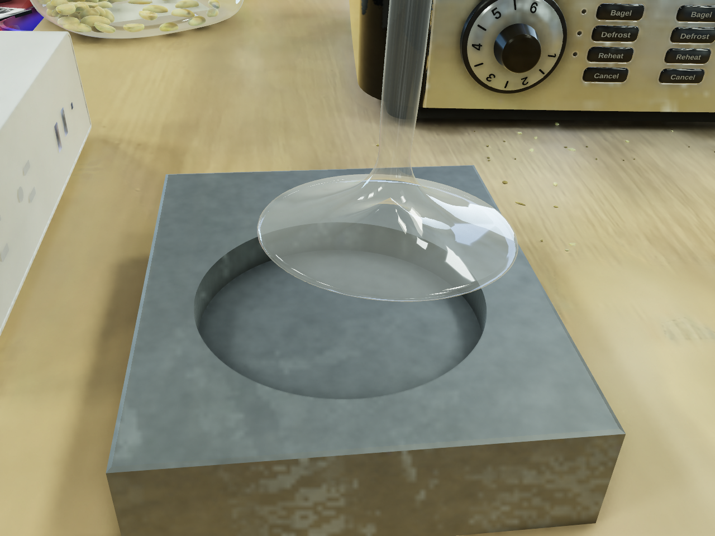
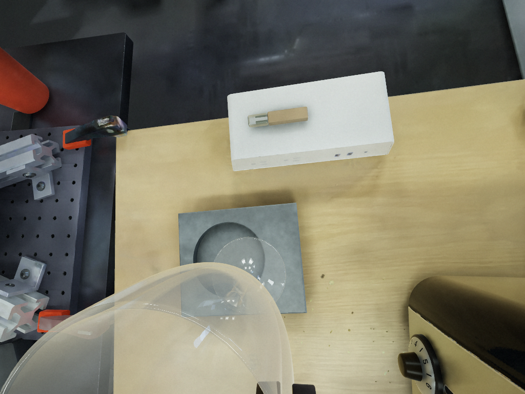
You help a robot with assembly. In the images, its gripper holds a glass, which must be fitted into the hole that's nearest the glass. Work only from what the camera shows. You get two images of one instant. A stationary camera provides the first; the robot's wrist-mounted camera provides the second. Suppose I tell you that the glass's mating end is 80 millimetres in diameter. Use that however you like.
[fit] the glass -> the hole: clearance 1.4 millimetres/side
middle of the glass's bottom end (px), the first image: (387, 232)
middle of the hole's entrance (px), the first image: (341, 296)
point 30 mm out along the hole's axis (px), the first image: (342, 204)
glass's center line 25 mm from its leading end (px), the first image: (394, 156)
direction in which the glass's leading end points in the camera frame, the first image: [-0.06, 0.86, 0.51]
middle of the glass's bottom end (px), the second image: (248, 274)
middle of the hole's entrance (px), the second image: (228, 259)
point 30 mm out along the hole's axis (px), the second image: (219, 263)
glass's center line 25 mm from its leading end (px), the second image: (244, 280)
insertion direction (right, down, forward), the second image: [0.14, 0.12, 0.98]
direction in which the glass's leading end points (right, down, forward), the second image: [0.08, 0.09, 0.99]
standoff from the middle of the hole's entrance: 6.5 mm
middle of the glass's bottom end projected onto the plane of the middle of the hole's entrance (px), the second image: (249, 273)
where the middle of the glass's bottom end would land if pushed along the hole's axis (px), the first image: (386, 249)
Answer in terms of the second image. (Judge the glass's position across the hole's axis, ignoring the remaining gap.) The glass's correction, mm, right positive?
-24.6 mm
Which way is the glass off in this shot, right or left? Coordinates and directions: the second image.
It's off to the right.
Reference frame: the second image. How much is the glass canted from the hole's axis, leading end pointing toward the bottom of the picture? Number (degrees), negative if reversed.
-2
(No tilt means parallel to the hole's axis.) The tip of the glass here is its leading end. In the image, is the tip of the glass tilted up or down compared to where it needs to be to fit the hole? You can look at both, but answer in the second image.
up
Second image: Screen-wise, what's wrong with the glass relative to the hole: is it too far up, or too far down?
It's too far down on the screen.
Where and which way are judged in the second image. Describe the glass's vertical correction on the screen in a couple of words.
Move it up
